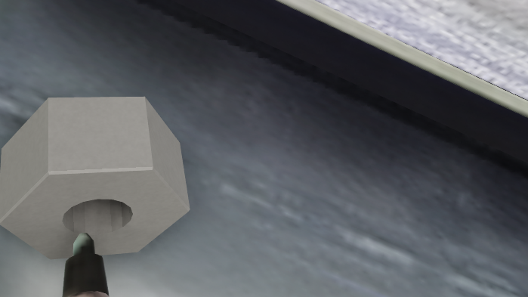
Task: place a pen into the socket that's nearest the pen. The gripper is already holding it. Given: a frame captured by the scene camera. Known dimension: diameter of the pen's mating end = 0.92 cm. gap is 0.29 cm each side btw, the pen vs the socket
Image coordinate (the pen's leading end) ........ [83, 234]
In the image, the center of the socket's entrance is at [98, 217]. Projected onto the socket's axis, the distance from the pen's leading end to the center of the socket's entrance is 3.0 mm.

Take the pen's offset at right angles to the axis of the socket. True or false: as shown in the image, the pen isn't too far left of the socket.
False
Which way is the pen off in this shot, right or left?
It's off to the left.
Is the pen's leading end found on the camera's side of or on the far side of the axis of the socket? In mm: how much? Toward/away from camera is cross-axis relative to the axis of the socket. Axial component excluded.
2 mm to the far side
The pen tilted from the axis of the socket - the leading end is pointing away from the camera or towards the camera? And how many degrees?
1° towards
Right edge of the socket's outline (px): [133, 214]
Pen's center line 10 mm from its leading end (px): [84, 277]
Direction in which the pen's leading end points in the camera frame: [-0.21, -0.75, 0.63]
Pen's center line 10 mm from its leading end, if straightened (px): [85, 276]
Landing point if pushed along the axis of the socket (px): [83, 223]
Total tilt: 1°
